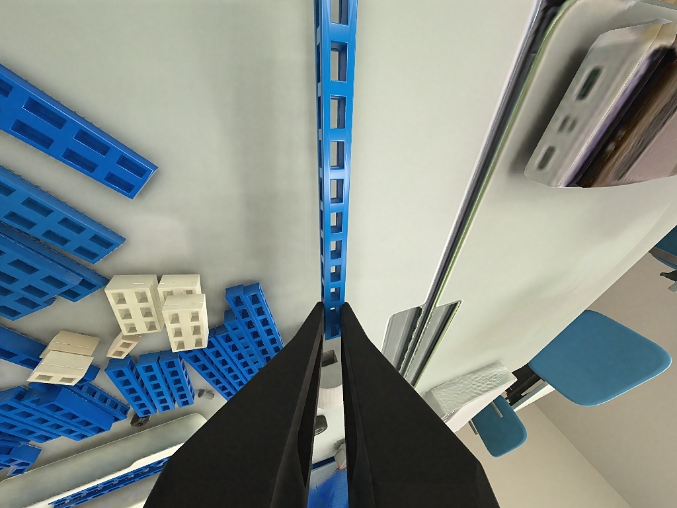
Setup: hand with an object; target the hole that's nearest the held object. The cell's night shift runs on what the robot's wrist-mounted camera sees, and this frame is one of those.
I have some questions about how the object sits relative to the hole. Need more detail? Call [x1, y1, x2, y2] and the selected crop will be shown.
[260, 290, 440, 470]
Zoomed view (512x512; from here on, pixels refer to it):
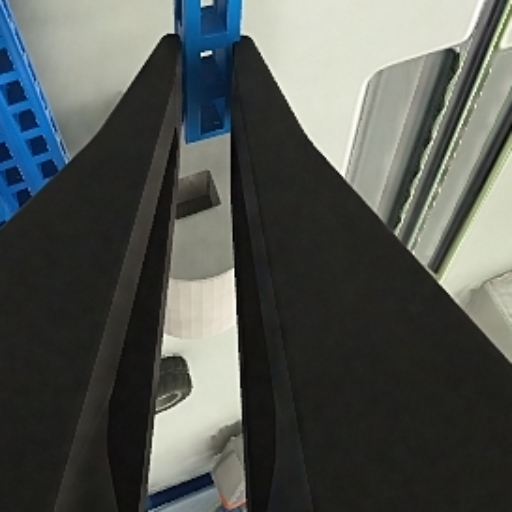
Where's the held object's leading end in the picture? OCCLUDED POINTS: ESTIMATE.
(206,122)
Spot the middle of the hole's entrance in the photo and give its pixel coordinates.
(192,193)
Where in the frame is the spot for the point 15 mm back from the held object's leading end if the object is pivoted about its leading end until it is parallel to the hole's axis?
(206,72)
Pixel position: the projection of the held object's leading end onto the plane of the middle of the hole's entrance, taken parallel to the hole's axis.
(205,225)
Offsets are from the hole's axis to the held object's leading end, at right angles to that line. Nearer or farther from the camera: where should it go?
farther
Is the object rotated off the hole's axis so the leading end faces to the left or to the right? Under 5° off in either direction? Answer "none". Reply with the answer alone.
none
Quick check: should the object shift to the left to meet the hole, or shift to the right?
It should shift to the left.
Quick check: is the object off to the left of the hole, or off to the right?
It's off to the right.
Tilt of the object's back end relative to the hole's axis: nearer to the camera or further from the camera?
Further
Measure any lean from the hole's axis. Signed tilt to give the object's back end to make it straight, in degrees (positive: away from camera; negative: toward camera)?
-8°
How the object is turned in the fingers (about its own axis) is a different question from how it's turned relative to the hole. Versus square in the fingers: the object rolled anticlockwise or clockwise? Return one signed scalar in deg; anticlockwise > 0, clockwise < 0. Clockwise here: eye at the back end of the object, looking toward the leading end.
19
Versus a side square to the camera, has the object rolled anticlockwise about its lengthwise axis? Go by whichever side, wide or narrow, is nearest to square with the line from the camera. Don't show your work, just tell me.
Yes
